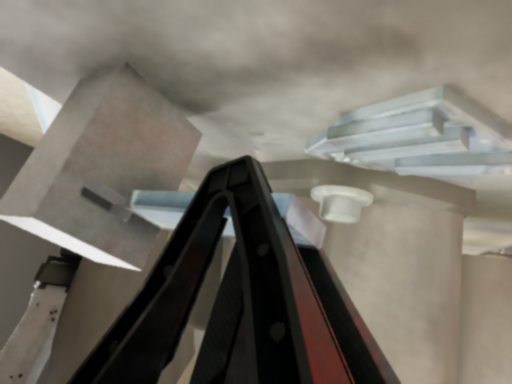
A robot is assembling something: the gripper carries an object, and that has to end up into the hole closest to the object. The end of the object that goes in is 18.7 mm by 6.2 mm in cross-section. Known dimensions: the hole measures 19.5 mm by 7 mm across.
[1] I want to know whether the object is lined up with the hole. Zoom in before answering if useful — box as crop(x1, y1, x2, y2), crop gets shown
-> crop(40, 120, 230, 310)
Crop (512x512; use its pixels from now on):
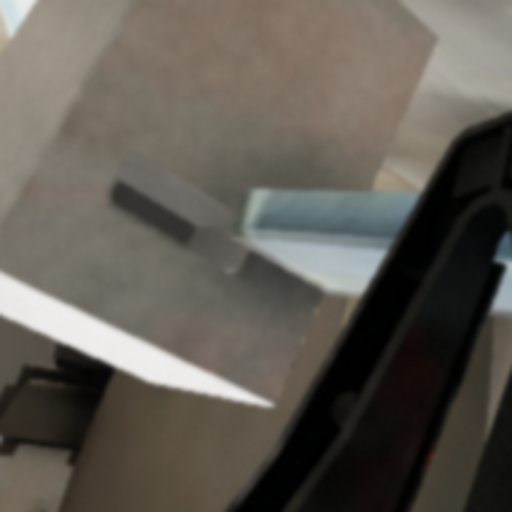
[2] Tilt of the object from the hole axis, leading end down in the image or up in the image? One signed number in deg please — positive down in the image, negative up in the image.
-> -2
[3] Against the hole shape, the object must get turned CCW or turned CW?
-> CW
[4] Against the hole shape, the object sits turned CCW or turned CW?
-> CCW
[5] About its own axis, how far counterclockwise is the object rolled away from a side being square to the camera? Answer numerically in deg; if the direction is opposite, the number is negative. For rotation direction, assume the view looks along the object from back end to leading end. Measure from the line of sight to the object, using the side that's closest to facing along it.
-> -22
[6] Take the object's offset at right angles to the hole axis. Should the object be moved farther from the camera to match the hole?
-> No
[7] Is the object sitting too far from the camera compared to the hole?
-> Yes
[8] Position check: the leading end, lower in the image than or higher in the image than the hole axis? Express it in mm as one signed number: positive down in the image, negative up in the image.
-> +3
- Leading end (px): [291, 245]
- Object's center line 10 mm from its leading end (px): [342, 249]
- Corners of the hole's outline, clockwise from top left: [131, 147], [259, 227], [235, 277], [101, 199]
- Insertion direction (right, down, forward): [-0.78, 0.01, 0.62]
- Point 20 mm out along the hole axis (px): [285, 215]
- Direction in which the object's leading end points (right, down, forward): [-0.79, -0.02, 0.62]
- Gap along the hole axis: 4 mm
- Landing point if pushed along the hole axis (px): [273, 244]
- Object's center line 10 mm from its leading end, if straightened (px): [341, 246]
